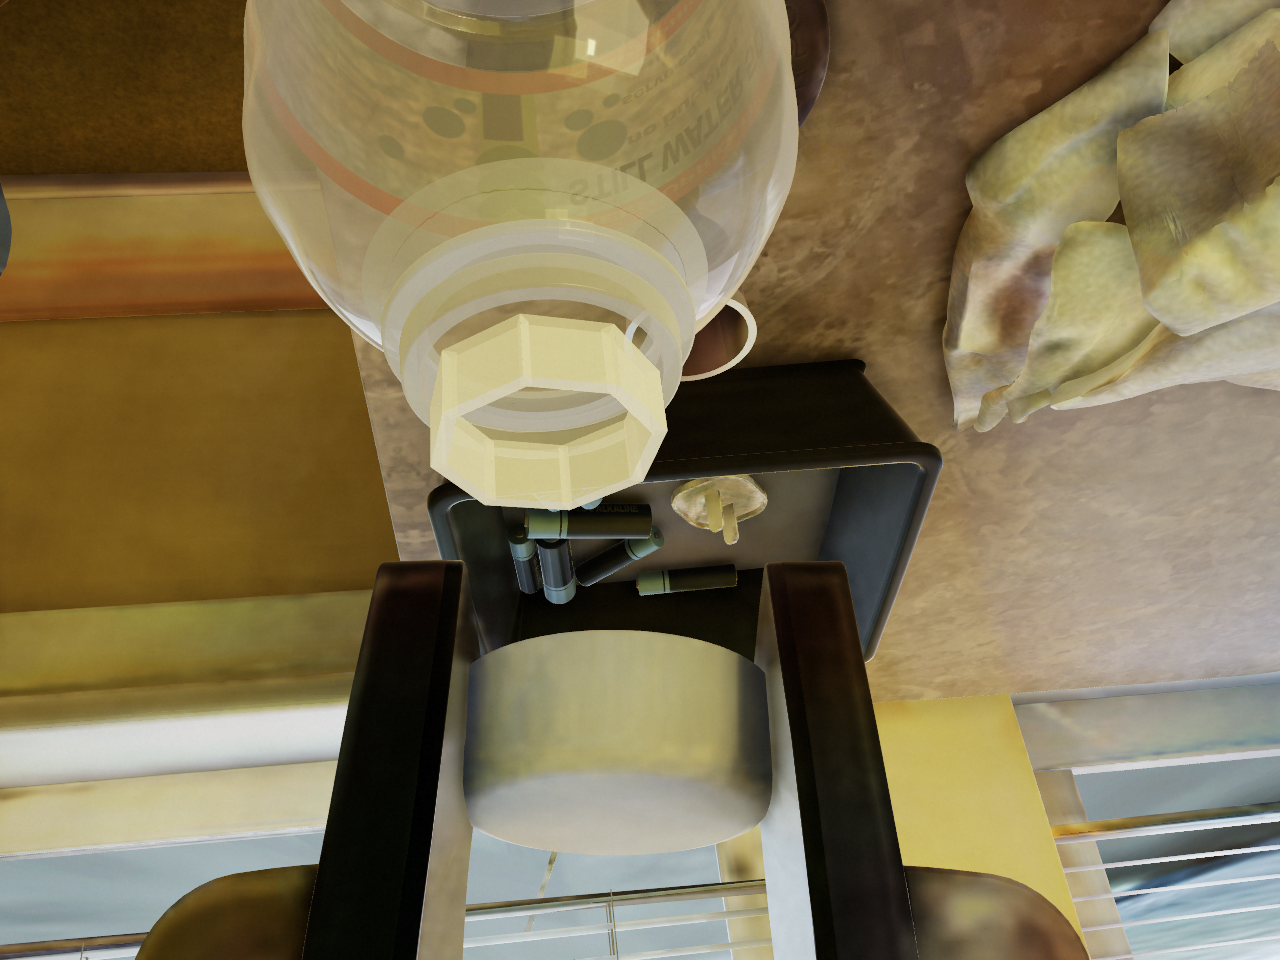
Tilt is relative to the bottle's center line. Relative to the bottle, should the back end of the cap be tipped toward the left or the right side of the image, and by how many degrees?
Toward the right side, 5 degrees
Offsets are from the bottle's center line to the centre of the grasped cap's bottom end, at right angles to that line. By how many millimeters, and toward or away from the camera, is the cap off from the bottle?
5.4 mm away from the camera.
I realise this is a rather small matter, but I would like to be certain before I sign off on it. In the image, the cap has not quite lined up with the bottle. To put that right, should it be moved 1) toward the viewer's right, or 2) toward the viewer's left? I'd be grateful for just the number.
2
